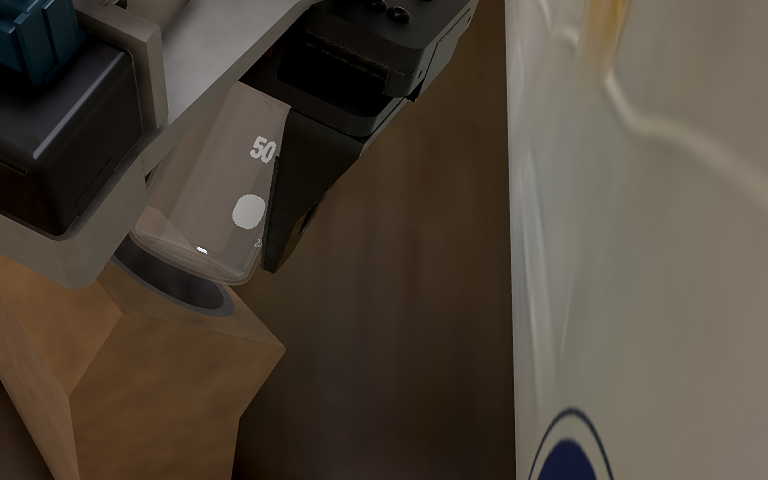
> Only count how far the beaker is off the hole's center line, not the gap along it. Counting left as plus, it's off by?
-3.8 mm
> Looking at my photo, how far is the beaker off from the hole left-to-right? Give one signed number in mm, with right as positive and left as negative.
+3.8 mm
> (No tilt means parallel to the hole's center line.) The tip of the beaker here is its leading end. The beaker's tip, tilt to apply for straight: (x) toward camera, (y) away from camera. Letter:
y
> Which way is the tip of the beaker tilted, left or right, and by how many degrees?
Right, 8 degrees
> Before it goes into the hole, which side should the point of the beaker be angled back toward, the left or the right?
It should be angled back toward the left.
